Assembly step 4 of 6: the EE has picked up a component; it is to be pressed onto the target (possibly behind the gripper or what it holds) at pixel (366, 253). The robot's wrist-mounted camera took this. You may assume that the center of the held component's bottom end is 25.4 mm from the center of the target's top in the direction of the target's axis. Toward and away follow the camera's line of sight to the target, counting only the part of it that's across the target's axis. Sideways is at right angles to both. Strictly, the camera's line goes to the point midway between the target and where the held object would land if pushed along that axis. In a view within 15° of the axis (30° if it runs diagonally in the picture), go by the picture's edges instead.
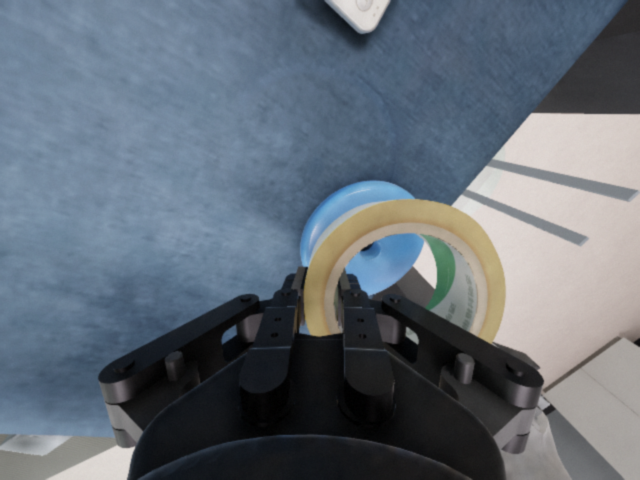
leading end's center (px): (382, 275)
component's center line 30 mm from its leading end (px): (395, 290)
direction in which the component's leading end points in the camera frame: [0.02, -0.15, 0.99]
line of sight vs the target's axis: 39.3°
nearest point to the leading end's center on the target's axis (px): (378, 272)
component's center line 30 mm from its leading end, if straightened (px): (403, 304)
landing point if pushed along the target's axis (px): (369, 257)
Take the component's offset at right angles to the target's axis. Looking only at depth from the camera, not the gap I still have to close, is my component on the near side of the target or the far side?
It's on the far side.
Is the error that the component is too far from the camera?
Yes
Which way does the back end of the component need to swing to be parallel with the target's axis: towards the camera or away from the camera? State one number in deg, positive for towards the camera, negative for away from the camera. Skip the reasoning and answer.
-23.7
